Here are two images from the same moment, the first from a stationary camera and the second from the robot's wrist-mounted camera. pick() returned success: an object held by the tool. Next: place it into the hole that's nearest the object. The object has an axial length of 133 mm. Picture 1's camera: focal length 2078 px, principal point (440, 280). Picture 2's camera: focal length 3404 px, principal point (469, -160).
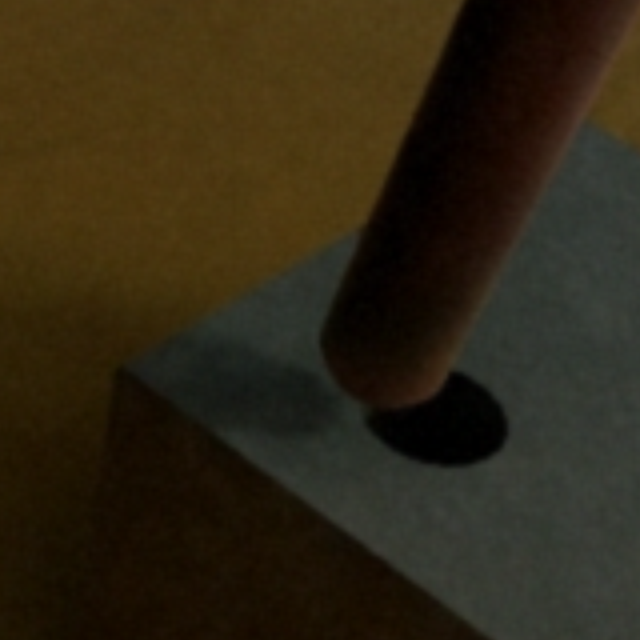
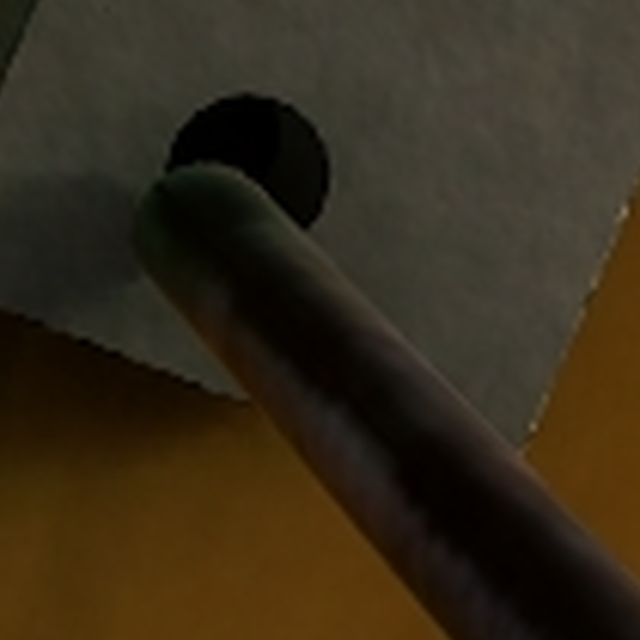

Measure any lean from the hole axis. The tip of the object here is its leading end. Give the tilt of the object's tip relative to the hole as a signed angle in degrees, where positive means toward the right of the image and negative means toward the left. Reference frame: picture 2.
-8°
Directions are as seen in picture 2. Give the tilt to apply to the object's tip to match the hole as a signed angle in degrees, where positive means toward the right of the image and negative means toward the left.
+8°
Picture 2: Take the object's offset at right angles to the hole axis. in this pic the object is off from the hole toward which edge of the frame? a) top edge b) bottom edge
b
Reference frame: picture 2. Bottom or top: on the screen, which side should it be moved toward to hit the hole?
top
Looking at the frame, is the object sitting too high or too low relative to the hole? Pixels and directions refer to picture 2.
Too low
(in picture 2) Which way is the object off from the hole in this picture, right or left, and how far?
Left, 5 mm
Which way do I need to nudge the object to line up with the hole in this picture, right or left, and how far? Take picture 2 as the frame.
Right, 5 mm
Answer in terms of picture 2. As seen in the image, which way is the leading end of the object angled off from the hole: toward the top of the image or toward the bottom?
top
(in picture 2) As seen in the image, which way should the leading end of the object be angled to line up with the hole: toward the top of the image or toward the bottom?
bottom
